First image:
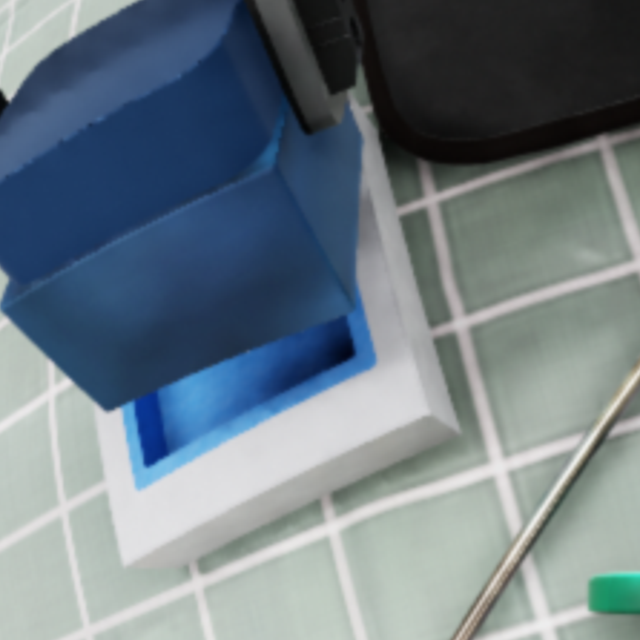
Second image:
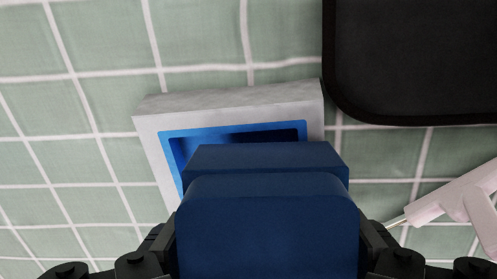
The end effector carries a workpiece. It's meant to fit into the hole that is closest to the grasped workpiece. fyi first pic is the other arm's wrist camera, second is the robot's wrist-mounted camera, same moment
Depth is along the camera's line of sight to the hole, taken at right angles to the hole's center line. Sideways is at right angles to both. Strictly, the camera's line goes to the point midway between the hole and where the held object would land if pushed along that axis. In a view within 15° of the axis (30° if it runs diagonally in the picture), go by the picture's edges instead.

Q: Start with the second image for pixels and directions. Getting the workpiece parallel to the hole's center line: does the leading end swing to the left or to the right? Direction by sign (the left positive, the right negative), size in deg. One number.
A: -1

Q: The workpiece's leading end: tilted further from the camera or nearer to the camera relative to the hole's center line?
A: Further

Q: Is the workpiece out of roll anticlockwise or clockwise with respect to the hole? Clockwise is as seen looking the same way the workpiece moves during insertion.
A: Clockwise
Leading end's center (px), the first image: (234, 261)
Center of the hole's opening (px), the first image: (220, 299)
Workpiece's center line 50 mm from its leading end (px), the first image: (127, 94)
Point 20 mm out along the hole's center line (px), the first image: (174, 271)
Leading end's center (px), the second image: (264, 203)
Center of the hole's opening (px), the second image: (240, 182)
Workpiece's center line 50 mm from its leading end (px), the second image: (267, 262)
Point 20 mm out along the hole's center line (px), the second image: (237, 209)
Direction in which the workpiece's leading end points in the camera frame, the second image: [0.03, -0.25, 0.97]
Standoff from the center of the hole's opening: 14.2 mm
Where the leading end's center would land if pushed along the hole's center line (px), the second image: (265, 183)
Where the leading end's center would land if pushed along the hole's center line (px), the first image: (264, 282)
